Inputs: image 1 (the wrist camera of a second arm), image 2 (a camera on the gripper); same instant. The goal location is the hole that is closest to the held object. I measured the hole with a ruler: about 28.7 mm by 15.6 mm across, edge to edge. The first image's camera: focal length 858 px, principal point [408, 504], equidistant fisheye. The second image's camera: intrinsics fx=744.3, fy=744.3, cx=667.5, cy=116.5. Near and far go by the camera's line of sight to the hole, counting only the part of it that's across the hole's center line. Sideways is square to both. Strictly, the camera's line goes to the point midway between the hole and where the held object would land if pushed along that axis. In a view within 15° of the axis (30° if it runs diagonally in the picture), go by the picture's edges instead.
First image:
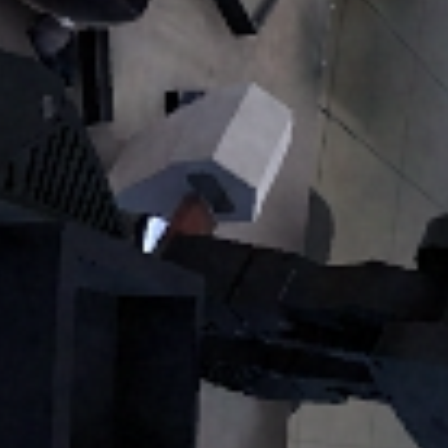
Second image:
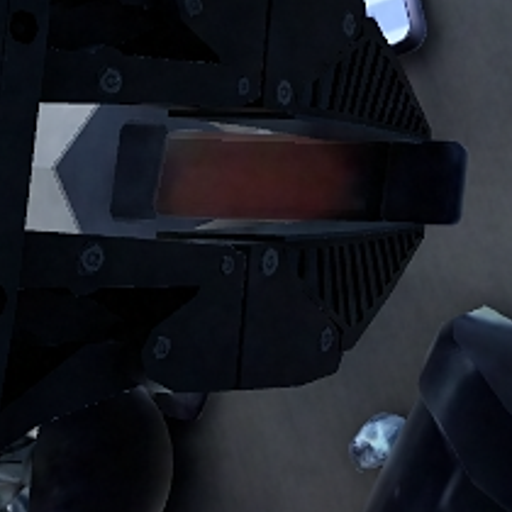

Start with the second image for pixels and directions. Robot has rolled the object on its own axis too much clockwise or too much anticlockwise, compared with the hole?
clockwise
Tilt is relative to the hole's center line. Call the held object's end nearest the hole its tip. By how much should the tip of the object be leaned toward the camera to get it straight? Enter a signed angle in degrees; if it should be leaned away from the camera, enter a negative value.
-7°
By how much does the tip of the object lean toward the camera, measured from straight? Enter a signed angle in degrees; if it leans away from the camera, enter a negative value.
7°
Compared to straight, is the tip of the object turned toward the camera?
Yes
